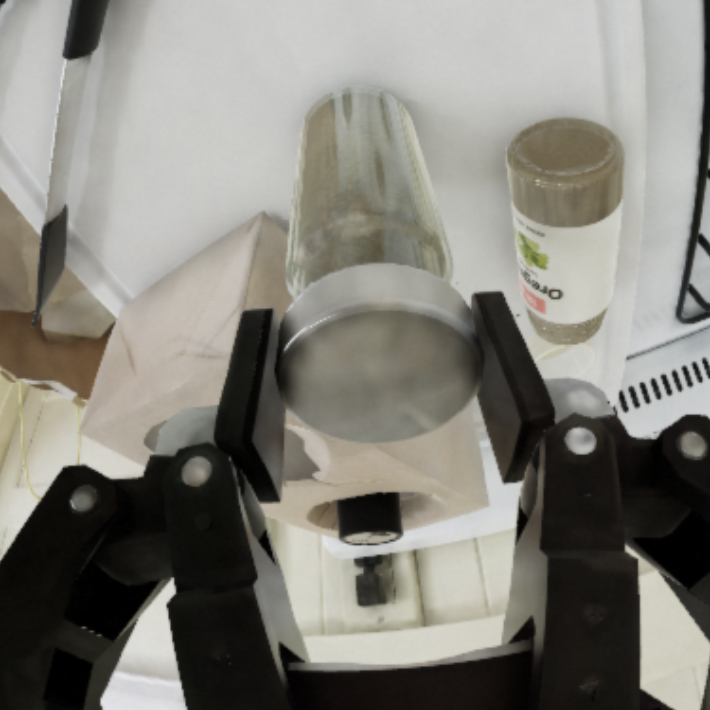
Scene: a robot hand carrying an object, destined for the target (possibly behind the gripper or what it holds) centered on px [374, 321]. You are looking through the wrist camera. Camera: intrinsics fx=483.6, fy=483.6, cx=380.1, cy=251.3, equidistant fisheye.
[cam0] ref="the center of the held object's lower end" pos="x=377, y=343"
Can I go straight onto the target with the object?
No. Swing the object's back end 9.5 degrees away from the camera, pivoting on its leading end. Then guide it straight on.
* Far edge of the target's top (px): x=378, y=367
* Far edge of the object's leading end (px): x=383, y=405
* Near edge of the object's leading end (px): x=369, y=262
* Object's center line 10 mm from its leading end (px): x=380, y=376
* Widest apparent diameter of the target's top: 164 px
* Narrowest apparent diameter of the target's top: 106 px
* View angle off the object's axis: 43.6 degrees
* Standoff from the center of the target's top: 7 mm
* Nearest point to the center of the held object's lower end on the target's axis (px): x=376, y=343
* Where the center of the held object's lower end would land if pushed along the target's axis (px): x=375, y=321
